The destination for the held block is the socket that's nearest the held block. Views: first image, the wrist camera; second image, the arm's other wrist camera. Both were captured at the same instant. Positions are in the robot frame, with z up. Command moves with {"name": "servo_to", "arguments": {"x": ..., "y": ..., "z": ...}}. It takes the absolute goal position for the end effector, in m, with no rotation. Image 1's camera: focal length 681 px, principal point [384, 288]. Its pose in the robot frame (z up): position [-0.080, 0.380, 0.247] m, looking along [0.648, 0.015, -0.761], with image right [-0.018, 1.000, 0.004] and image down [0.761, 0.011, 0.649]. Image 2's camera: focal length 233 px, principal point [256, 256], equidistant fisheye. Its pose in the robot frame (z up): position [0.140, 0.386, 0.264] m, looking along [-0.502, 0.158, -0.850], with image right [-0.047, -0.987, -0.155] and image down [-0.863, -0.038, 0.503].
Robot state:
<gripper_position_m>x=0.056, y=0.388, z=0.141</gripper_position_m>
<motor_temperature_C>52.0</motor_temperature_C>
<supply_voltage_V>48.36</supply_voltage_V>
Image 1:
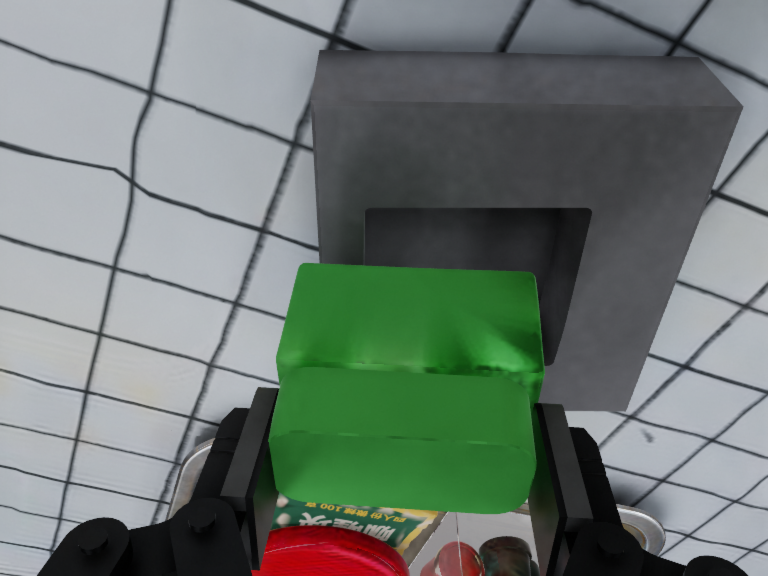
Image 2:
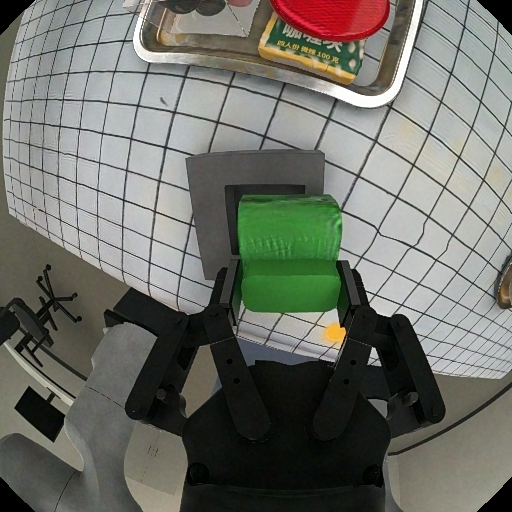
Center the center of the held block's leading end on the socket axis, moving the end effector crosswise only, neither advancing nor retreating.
{"name": "servo_to", "arguments": {"x": 0.055, "y": 0.407, "z": 0.141}}
